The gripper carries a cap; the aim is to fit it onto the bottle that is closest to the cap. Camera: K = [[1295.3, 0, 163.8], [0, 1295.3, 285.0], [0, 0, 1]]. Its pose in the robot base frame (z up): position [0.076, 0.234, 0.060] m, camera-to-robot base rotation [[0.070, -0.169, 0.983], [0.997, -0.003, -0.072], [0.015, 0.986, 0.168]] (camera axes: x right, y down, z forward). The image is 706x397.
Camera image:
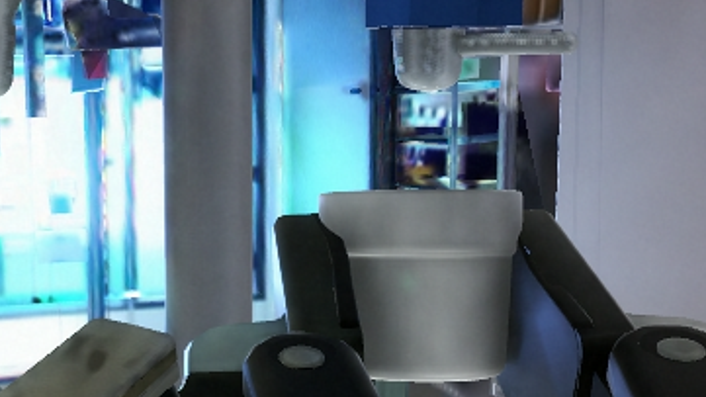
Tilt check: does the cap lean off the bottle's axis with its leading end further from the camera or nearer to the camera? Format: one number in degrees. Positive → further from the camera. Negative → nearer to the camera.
8
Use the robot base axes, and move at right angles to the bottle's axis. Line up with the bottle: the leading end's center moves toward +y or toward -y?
+y
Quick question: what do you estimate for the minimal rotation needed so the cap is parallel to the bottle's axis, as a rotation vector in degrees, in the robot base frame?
[0, 8, 0]
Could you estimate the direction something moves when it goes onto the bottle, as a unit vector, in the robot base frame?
[0.00, 0.00, -1.00]
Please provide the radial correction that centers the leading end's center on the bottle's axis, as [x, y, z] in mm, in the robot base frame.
[1.9, 2.8, 0.0]
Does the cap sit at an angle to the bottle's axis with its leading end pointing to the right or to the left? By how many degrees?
1° left
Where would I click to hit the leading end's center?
[418, 192]
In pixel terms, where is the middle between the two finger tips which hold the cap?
[406, 274]
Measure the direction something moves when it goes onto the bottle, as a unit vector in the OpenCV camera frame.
[-0.01, -0.99, -0.17]
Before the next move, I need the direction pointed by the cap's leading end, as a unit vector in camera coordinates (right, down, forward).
[0.00, -1.00, -0.03]
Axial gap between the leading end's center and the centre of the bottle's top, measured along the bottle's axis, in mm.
20.5 mm
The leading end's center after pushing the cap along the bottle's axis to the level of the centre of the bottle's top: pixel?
[421, 28]
